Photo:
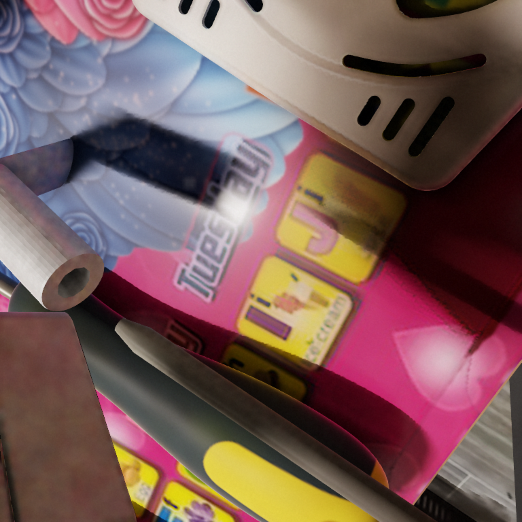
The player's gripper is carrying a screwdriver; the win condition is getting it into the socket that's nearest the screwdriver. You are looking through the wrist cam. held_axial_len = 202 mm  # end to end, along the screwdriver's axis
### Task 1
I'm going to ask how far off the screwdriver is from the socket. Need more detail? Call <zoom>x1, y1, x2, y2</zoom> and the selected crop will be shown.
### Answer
<zoom>0, 160, 240, 400</zoom>
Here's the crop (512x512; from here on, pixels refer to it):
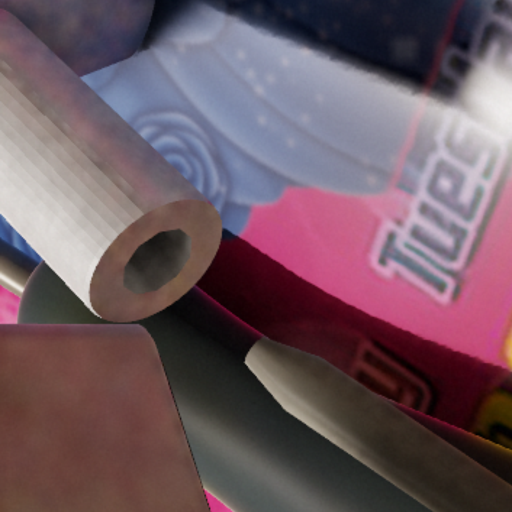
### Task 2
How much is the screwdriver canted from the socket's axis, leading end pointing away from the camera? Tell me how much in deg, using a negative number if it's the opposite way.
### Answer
-11.9
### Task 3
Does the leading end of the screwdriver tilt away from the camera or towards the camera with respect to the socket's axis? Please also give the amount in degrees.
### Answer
towards, 11.9°
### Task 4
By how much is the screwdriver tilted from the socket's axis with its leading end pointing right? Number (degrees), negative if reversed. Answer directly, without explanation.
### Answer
-10.1
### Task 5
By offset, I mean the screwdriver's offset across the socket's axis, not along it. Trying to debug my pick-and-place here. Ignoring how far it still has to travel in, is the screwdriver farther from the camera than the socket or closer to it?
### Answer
Closer
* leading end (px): (255, 350)
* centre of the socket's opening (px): (158, 261)
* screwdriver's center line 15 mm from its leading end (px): (378, 434)
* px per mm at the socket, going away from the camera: 5.4
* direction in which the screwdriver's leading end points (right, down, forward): [-0.83, -0.53, 0.15]
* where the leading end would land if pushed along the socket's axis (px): (148, 243)
